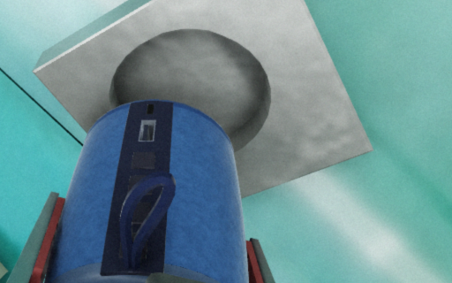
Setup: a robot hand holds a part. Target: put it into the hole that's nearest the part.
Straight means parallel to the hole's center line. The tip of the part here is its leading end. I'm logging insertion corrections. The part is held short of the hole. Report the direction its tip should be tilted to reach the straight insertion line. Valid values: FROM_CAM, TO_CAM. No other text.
FROM_CAM
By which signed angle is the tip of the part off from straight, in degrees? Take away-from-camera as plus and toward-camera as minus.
-3°
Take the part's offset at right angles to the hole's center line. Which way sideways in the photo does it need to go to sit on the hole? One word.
right
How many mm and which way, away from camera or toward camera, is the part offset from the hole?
27.5 mm away from the camera.
